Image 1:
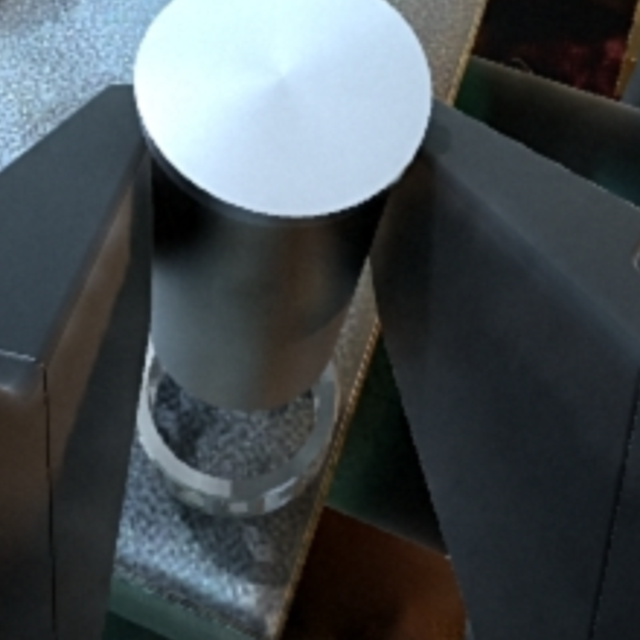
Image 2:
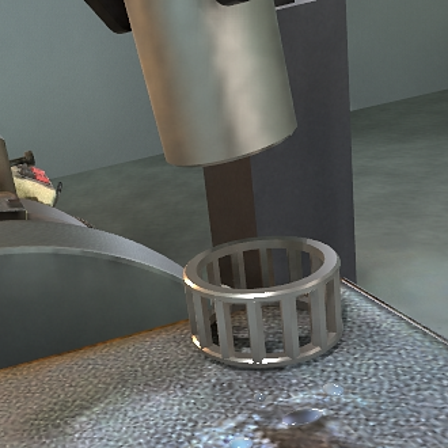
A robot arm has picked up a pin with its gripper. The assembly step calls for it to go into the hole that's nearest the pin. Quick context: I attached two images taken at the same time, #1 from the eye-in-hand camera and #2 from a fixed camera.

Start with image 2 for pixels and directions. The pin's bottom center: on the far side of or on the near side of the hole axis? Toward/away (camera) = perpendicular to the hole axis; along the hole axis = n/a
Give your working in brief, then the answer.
Image 2: bottom at [230, 145], hole at [258, 262]
Image 1: bottom at [242, 317], hole at [233, 387]
Let g be the gap along the axis, d the offset away from image 2's camera, and s the offset to the right in image 2
s ≈ -2.5 mm
In image 2 it looks 18.4 mm out along the axis: 0.92 g + 0.38 d = 18.4
In image 1 it looks 6.9 mm out along the axis: 0.23 g - 0.7 d - 0.68 s = 6.9
Solving: g = 20.3 mm, d = -0.8 mm
So: Near side
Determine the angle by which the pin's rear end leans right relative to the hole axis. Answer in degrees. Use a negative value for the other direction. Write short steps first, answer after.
Bottom at [230, 145]
20 mm back along its center line: [200, 11]
If it were straight, that would be at [215, 7]
The difference has a component of 16.0 px left
At about 7.29 px/mm, that's 16.0 / 7.29 = 2.2 mm
Its rear end leans asin(2.2 / 20) = 6° that way, so its bottom points right
So: -6
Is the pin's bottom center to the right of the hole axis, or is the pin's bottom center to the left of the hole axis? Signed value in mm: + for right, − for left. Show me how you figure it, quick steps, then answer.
Bottom at [230, 145], hole at [258, 262]
Gap along the axis ≈ 20.3 mm
Pushed straight in, it lands at [243, 266]
Its miss has a component of 15.5 px left
Scale that way ≈ 6.33 px/mm
Offset = 15.5 / 6.33 = 2.4 mm
So: -2.4
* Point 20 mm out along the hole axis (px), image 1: [231, 340]
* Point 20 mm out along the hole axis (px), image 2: [246, 143]
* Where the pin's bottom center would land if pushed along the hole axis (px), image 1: [242, 367]
